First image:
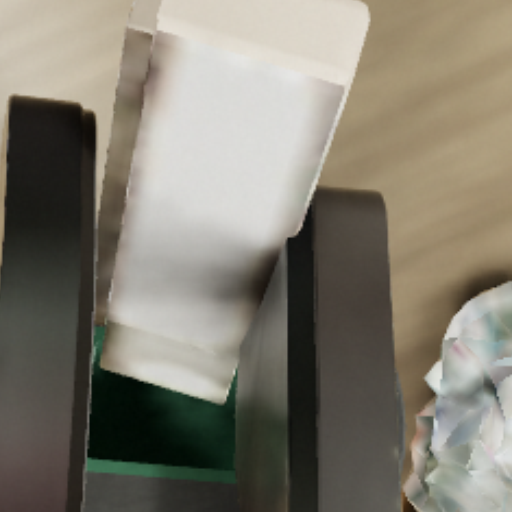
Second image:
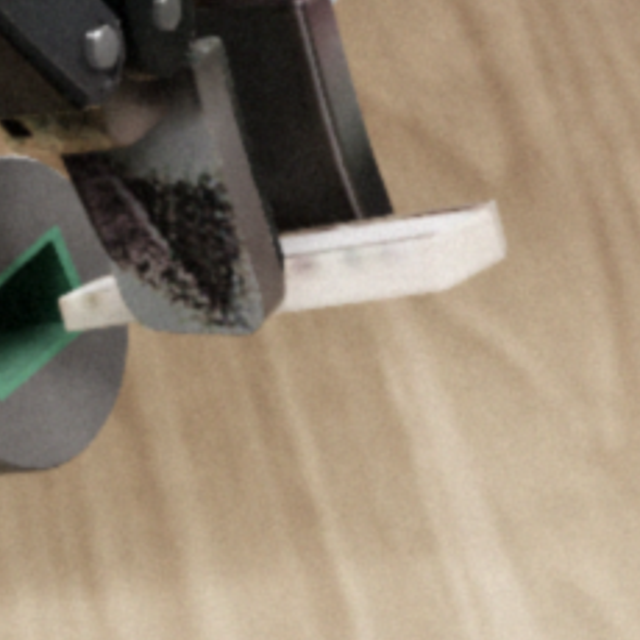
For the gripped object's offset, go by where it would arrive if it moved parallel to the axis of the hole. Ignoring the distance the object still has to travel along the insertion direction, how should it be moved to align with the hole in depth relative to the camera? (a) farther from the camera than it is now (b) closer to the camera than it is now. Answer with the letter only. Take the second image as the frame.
b

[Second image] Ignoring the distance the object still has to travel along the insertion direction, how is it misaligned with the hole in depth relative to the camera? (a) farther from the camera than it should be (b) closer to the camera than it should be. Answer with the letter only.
a

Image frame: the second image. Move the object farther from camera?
No

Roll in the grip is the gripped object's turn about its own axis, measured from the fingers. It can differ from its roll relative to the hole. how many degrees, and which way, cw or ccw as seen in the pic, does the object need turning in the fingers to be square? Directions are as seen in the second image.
13° ccw

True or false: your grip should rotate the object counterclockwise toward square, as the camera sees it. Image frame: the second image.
True

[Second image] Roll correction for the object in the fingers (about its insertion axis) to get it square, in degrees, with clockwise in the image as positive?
-13°

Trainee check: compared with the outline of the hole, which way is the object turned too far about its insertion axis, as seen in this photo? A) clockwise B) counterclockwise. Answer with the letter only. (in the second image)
A

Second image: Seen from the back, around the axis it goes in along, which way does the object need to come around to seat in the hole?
Counterclockwise
